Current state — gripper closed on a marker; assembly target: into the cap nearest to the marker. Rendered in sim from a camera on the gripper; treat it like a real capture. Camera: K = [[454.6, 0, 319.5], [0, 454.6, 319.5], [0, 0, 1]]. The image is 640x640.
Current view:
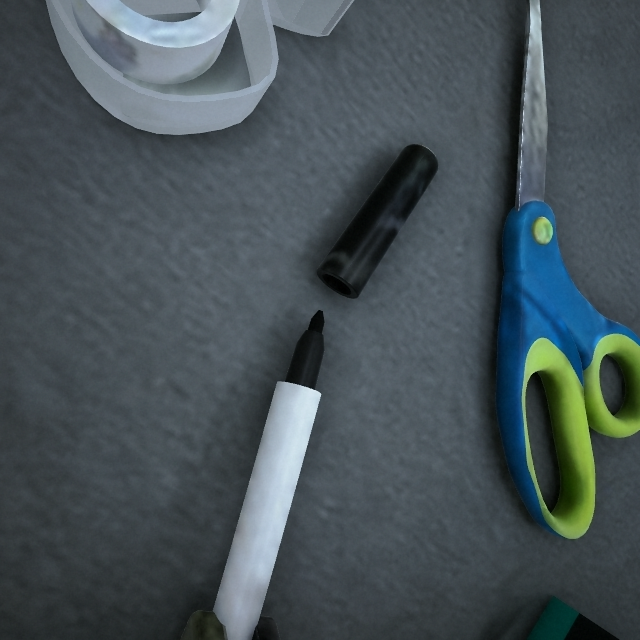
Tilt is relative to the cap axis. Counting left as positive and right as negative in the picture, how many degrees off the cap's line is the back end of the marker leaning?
-17.2°
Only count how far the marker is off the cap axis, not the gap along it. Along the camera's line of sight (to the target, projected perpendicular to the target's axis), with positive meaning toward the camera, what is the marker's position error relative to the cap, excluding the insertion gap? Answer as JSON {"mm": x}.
{"mm": 2}
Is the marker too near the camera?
Yes
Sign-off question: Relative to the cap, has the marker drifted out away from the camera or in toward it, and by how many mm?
In toward the camera, 2 mm
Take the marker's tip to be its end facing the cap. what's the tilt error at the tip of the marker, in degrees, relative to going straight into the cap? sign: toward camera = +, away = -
-5.2°
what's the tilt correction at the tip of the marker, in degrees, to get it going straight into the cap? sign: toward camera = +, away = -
+5.2°
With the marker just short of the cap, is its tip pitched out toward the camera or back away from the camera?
Back away from the camera
